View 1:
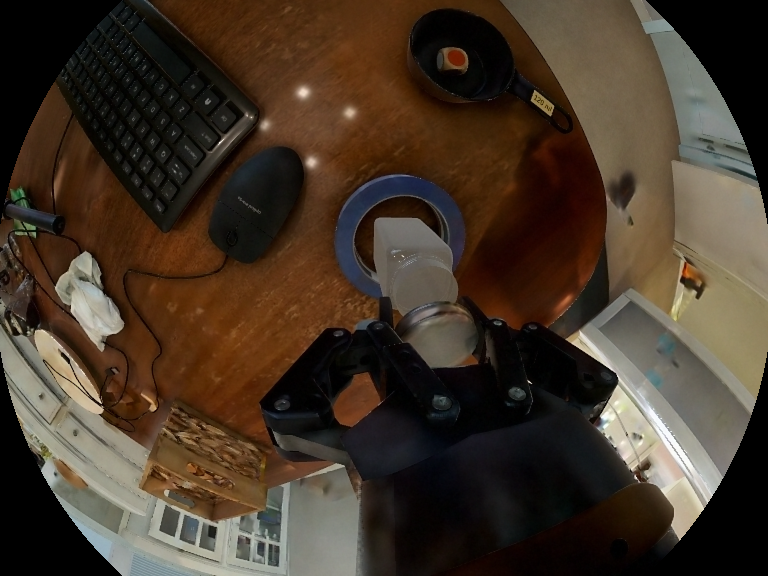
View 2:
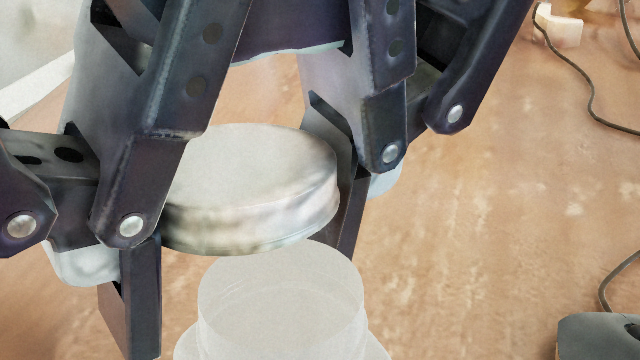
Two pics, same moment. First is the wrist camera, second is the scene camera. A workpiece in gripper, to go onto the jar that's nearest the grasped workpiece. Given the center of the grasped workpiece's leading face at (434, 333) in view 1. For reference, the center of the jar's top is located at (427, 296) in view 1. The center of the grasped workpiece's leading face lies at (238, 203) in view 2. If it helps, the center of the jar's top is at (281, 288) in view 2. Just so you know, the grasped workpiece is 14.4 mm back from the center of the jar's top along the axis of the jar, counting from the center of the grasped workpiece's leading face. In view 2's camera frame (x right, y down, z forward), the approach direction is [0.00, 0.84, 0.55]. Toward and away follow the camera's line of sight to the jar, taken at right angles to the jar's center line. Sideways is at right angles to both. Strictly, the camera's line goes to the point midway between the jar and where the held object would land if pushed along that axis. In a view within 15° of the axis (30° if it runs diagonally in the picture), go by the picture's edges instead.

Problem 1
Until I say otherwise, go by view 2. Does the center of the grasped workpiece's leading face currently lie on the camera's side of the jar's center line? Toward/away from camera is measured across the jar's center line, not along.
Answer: No
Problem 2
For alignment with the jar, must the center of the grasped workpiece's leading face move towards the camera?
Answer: Yes
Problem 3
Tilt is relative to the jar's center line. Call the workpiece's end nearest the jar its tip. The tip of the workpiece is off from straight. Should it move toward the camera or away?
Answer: away
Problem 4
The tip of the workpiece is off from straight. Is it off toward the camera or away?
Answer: toward
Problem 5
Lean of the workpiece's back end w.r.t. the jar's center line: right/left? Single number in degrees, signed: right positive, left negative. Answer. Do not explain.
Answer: 0
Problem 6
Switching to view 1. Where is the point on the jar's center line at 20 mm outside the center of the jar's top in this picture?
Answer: (438, 316)
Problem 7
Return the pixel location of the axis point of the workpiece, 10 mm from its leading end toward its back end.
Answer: (438, 347)
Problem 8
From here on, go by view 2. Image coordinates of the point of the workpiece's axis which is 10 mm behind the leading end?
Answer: (234, 162)
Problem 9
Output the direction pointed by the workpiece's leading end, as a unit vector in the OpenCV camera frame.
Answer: [0.02, 0.90, 0.44]
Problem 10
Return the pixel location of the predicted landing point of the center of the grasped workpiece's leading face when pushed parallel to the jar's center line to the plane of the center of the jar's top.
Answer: (242, 253)
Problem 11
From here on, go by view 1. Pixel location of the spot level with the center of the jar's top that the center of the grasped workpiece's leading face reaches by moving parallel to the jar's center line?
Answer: (427, 319)
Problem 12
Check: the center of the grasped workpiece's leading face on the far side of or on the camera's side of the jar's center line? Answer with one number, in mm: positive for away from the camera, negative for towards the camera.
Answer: 14
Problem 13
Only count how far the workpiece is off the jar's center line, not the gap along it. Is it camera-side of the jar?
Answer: No.
